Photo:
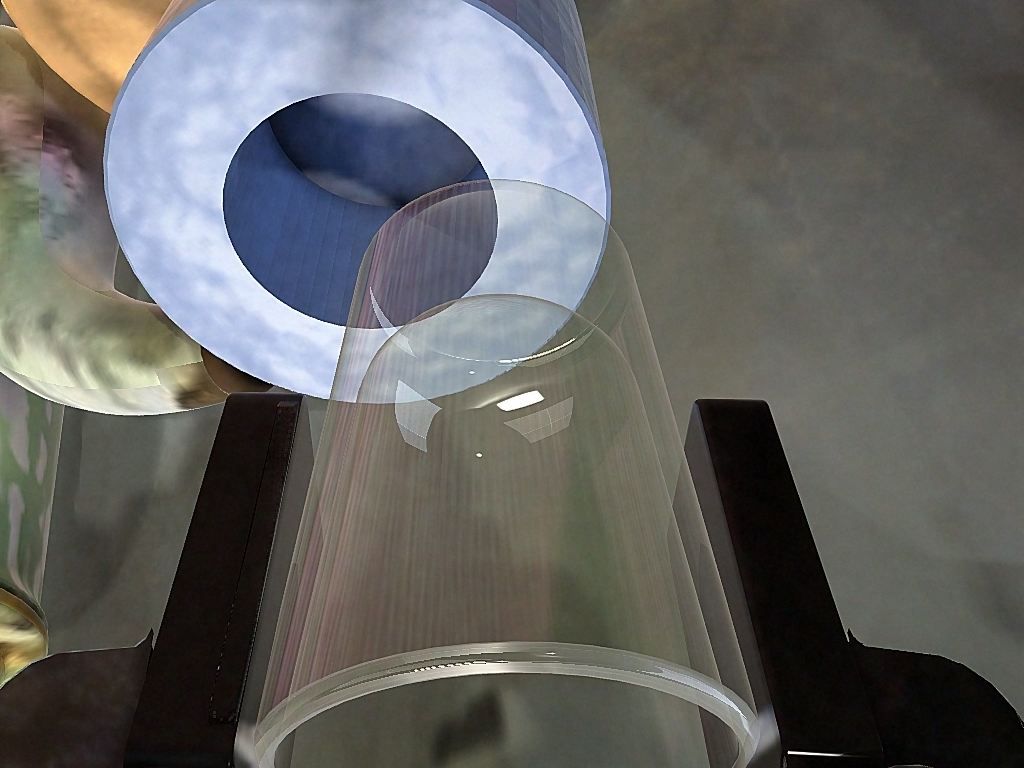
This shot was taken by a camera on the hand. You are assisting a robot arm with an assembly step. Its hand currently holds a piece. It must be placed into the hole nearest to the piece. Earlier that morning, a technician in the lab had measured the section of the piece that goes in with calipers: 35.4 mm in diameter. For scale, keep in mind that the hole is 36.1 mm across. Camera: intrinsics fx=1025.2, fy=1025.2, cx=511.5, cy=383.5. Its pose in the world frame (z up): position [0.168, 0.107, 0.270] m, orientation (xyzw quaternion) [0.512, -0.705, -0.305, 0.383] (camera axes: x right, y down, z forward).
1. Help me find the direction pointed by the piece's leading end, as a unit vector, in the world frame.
[-0.21, -0.16, -0.97]

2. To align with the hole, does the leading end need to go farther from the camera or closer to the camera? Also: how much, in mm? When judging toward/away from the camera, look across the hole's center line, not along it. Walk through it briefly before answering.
Leading end at (495, 280), hole at (361, 221)
Gap along the axis ≈ 22.8 mm
Pushed straight in, it lands at (493, 178)
Its miss has a component of 55.0 px closer to the camera
Scale that way ≈ 6.66 px/mm
Offset = 55.0 / 6.66 = 8.3 mm
Answer: 8.3 mm farther

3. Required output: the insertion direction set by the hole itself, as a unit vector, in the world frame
[-0.32, -0.14, -0.94]

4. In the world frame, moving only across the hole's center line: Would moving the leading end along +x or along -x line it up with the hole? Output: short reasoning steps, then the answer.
Move right ≈ -16.7 mm, along [-0.30, -0.92, 0.24]
Move farther from the camera ≈ 8.3 mm, along [-0.90, 0.36, 0.25]
x: -16.7 × -0.3 + 8.3 × -0.9 = -2.5 mm
Answer: -x

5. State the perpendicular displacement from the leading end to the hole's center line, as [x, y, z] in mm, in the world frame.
[-2.4, 18.4, -1.9]

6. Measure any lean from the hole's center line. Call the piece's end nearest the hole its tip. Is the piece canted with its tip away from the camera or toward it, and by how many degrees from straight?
Tip toward the camera, 7°

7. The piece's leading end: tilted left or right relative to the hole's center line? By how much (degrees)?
1° left

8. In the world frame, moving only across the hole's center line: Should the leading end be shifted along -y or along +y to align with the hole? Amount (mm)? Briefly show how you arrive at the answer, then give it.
Move right ≈ -16.7 mm, along [-0.30, -0.92, 0.24]
Move farther from the camera ≈ 8.3 mm, along [-0.90, 0.36, 0.25]
y: -16.7 × -0.92 + 8.3 × 0.36 = 18.4 mm
Answer: 18.4 mm +y
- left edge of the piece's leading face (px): (361, 270)
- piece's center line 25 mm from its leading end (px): (499, 455)
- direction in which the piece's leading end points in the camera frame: [-0.03, -0.74, 0.67]
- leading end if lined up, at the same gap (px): (344, 326)
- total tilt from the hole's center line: 7°
